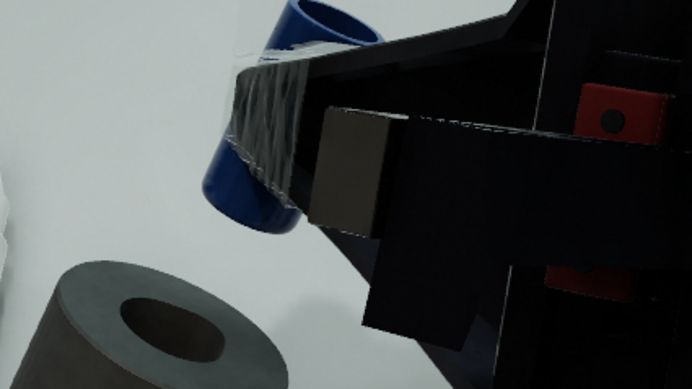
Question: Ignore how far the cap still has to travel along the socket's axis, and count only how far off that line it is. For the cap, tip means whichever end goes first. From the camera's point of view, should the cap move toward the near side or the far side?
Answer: Toward the near side.
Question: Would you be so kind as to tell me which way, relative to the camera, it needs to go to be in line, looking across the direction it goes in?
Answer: Toward the camera
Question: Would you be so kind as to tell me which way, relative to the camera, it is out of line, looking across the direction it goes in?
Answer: Away from the camera
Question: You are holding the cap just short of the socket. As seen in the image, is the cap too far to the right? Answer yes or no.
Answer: Yes
